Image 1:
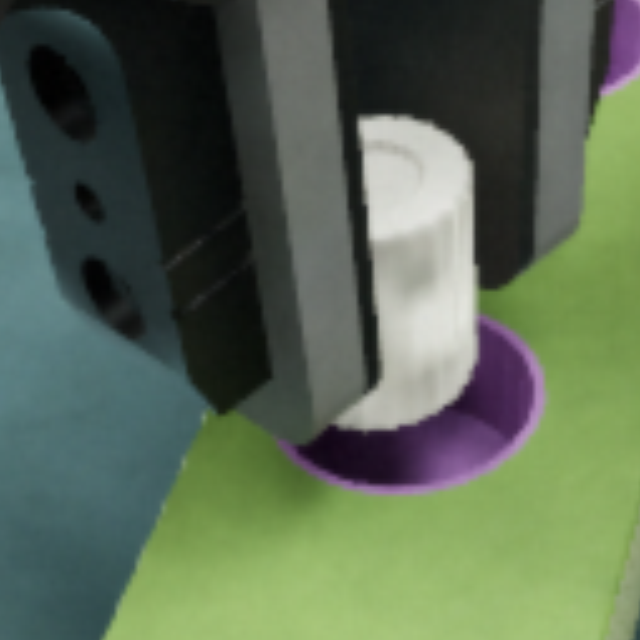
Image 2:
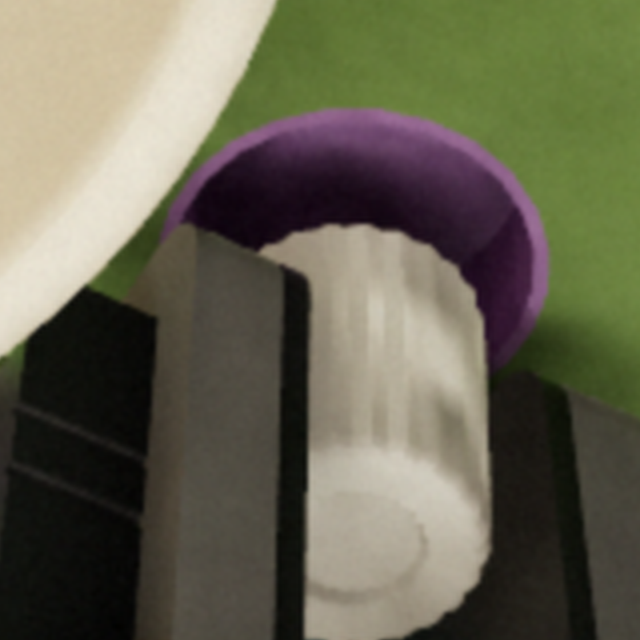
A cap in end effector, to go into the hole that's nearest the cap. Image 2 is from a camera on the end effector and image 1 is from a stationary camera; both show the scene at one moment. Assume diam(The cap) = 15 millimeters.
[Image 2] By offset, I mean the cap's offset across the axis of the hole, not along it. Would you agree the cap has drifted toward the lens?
No
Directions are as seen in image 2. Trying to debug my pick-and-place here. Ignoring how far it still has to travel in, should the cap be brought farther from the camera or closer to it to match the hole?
Closer
